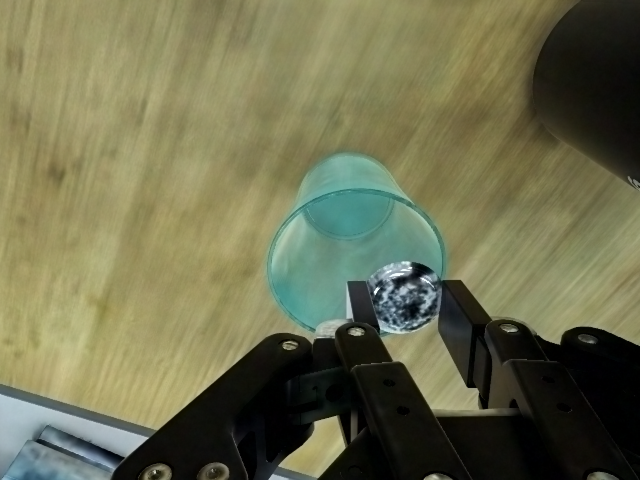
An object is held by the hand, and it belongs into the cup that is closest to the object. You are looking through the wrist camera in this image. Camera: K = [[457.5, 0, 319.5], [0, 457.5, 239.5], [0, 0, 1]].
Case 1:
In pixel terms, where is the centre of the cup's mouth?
(356, 272)
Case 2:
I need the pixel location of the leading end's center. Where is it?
(402, 298)
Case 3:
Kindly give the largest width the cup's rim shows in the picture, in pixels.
171 px
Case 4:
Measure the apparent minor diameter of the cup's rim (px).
143 px
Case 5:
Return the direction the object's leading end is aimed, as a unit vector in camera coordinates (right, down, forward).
[0.00, -0.42, 0.91]
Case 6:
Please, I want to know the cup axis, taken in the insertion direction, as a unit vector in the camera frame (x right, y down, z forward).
[0.00, -0.48, 0.88]
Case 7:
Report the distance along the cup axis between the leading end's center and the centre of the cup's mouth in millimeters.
30.0 mm
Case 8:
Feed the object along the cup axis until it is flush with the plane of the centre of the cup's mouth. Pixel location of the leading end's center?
(391, 257)
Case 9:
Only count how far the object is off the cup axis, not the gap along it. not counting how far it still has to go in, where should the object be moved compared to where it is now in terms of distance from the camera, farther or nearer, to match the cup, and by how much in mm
farther, 4.6 mm
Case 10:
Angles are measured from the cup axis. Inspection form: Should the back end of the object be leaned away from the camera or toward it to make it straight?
The back end should be leaned 4° away from the camera.
